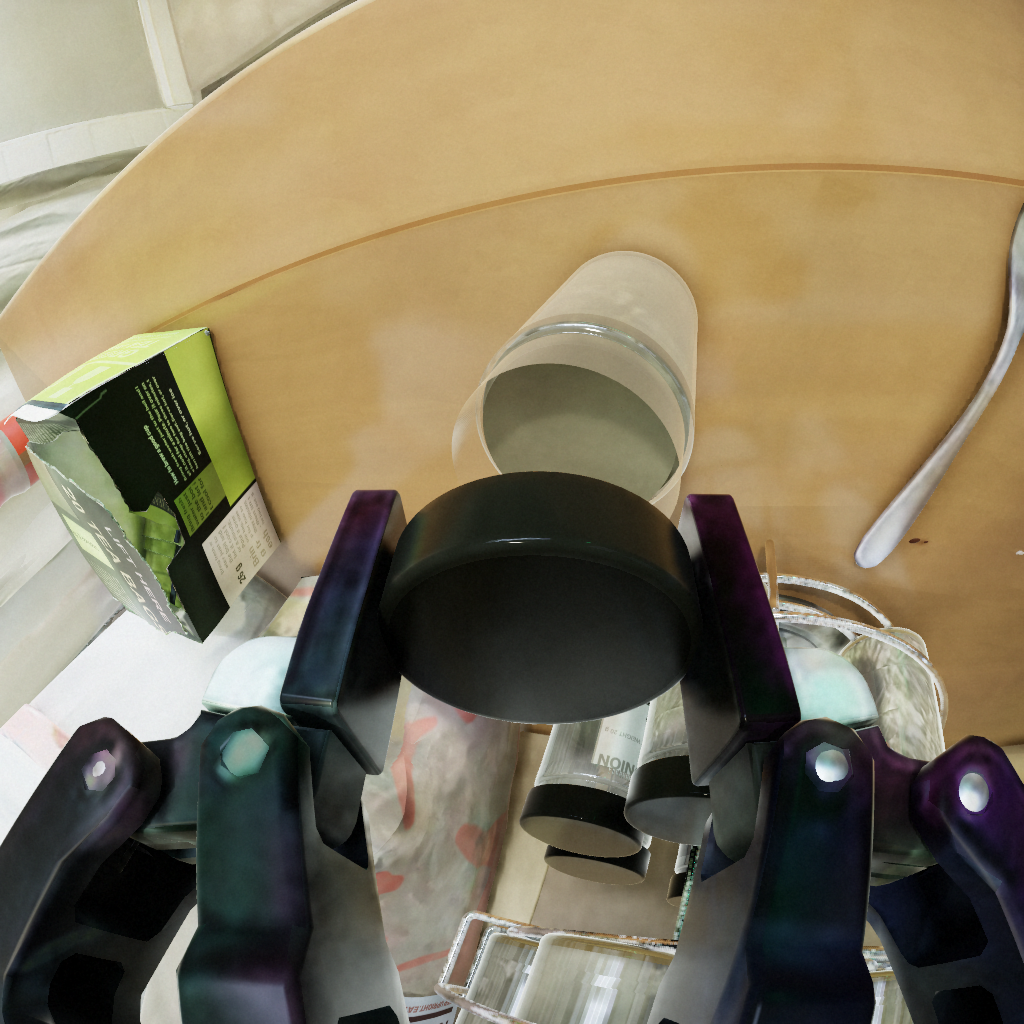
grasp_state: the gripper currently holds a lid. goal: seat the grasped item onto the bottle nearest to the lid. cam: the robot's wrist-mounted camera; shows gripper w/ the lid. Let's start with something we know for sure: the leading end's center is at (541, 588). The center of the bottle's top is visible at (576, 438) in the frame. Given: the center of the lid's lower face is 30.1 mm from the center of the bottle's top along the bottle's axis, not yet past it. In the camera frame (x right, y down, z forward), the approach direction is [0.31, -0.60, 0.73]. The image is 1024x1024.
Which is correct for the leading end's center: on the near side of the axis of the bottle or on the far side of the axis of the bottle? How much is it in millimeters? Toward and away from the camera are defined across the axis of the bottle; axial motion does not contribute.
far side, 8 mm
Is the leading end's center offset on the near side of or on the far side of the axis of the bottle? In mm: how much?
far side, 8 mm
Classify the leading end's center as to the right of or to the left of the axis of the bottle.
right
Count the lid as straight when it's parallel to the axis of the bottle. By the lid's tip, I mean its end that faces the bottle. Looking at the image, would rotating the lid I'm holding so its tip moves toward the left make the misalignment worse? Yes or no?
Yes
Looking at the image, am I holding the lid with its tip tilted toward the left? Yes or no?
Yes
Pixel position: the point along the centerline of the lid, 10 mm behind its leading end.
(539, 643)
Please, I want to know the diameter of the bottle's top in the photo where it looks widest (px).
200 px
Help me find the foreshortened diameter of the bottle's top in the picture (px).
167 px
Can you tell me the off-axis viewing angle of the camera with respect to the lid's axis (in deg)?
51°
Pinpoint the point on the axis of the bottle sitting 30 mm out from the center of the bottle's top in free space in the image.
(530, 544)
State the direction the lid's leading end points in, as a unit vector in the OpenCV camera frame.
[0.07, -0.67, 0.74]
